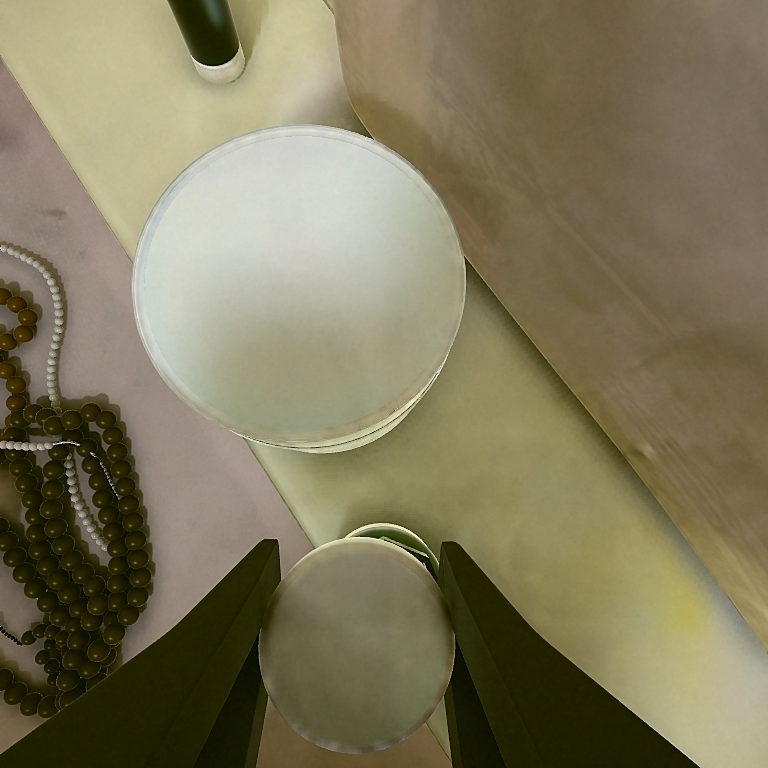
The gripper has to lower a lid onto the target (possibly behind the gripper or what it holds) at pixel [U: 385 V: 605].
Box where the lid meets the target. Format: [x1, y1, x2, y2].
[190, 428, 530, 768]
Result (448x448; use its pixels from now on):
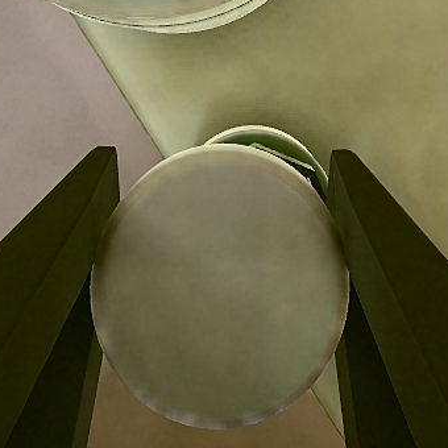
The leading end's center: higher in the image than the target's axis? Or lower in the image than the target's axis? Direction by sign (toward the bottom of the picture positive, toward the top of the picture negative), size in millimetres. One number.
-0.3
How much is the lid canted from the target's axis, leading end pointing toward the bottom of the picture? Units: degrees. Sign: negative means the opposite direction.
+1
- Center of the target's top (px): (257, 233)
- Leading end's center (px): (221, 268)
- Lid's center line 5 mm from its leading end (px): (221, 278)
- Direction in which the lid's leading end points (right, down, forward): [-0.02, 0.19, 0.98]
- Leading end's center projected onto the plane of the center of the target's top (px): (223, 231)
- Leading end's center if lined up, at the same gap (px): (262, 270)
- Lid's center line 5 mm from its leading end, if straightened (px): (221, 279)
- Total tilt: 2 degrees
